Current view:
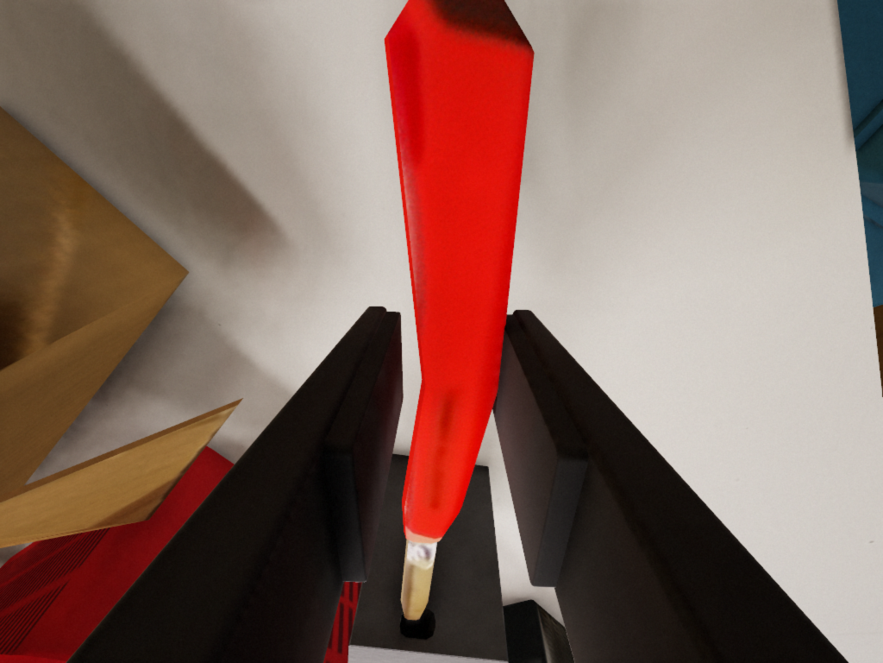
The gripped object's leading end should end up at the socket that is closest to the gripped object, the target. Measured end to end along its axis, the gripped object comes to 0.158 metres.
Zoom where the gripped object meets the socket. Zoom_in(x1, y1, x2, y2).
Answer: zoom_in(340, 543, 460, 663)
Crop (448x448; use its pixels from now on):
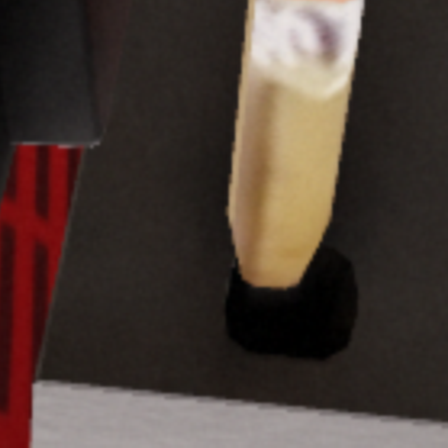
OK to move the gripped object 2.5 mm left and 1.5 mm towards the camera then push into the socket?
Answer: No. That move goes the wrong way. Swing the gripped object's back end 5 degrees right and 6 degrees towards the camera, pivoting on its leading end. Shift the gripped object 2.5 mm right and 1.5 mm towards the camera. Then guide it straight in.
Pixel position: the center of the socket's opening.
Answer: [291, 297]
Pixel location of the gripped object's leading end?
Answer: [272, 262]
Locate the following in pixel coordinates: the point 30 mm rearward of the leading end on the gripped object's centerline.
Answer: [293, 52]
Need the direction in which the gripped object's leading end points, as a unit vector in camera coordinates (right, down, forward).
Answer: [-0.09, 0.91, 0.40]
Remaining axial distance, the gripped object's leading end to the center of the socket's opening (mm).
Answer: 1.1 mm
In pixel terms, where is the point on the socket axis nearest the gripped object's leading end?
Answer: [292, 292]
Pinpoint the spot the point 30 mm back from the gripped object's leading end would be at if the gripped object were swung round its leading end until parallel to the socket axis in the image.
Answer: [314, 103]
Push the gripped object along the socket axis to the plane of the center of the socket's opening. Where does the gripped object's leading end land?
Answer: [271, 267]
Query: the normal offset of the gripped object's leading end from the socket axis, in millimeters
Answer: 2.9 mm
